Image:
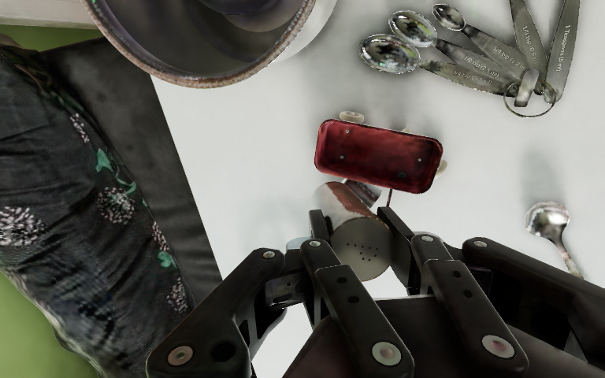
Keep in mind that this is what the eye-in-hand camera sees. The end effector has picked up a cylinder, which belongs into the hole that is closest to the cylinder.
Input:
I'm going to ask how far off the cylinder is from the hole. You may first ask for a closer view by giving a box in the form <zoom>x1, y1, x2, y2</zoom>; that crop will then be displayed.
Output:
<zoom>220, 80, 480, 340</zoom>
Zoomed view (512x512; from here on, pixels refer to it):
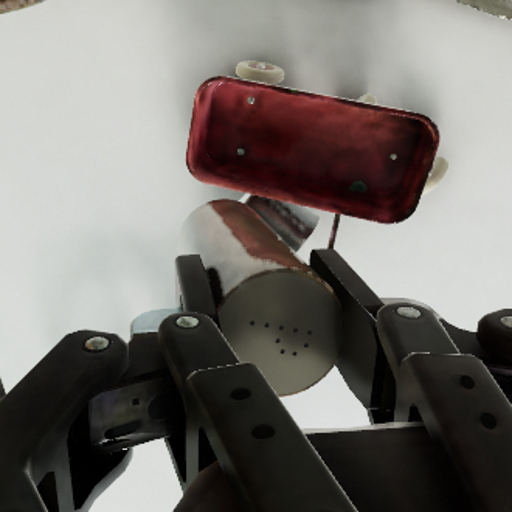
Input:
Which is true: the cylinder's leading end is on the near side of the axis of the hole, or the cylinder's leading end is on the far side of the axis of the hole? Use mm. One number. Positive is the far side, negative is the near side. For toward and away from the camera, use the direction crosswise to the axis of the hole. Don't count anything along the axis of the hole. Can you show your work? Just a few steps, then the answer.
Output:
Leading end at (222, 242), hole at (304, 151)
Gap along the axis ≈ 49.5 mm
Pushed straight in, it lands at (242, 191)
Its miss has a component of 55.3 px to the far side
Scale that way ≈ 2.2 px/mm
Offset = 55.3 / 2.2 = 25.1 mm
Answer: 25.1
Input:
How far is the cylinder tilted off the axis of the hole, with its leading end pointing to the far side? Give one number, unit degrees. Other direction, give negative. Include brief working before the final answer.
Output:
Leading end at (222, 242)
50 mm back along its center line: (251, 290)
If it were straight, that would be at (191, 319)
The difference has a component of 38.8 px to the near side
At about 2.87 px/mm, that's 38.8 / 2.87 = 13.5 mm
Its back end leans asin(13.5 / 50) = 16° that way, so its leading end points to the far side
Answer: 16
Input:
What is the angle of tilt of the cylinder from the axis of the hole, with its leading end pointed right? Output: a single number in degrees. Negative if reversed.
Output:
-16
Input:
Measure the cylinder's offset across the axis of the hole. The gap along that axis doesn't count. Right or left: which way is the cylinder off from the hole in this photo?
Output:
It's off to the left.
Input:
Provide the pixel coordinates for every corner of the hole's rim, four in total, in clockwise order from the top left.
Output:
(201, 77), (441, 123), (405, 225), (186, 176)
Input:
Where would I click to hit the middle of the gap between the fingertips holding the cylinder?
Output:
(253, 281)
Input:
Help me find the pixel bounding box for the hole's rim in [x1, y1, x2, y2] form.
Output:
[186, 77, 441, 225]
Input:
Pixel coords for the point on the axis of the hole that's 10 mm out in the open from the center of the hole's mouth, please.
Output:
(302, 159)
